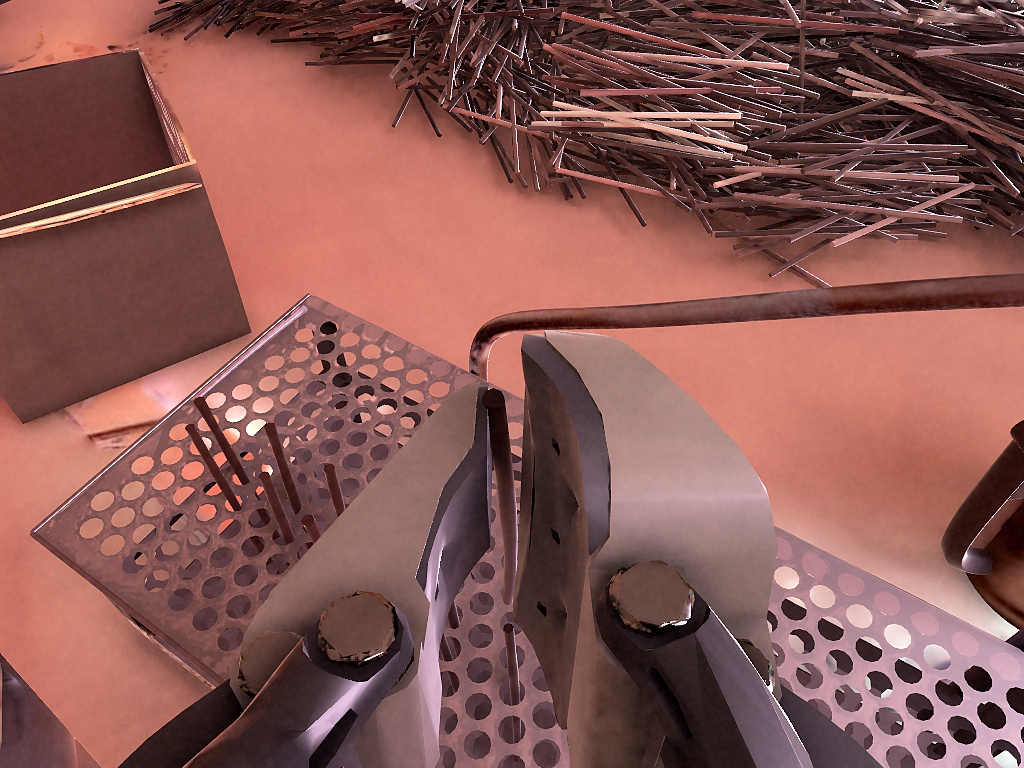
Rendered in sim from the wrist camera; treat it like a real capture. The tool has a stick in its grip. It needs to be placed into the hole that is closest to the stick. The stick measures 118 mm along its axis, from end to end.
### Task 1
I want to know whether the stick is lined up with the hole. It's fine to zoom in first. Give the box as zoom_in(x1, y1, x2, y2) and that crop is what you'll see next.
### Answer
zoom_in(420, 530, 640, 750)
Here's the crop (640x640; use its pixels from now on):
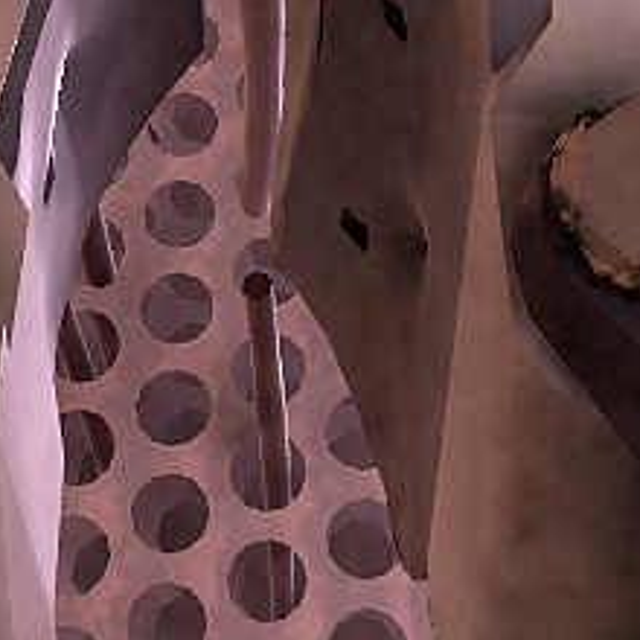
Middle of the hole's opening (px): [268, 368]
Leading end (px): [257, 203]
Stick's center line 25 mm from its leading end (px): [251, 131]
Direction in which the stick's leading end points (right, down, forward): [0.01, 0.47, 0.88]
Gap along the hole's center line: 43.6 mm
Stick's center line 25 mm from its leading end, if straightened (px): [249, 71]
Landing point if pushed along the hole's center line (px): [268, 383]
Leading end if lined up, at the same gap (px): [257, 187]

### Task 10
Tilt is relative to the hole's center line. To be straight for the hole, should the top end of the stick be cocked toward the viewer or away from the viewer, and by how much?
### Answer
Away from the viewer, 12°

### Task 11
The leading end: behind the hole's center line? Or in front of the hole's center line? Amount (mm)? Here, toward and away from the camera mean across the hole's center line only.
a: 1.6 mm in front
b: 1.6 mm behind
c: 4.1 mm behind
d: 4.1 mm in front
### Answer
a

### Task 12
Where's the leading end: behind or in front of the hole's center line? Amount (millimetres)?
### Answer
1.6 mm in front
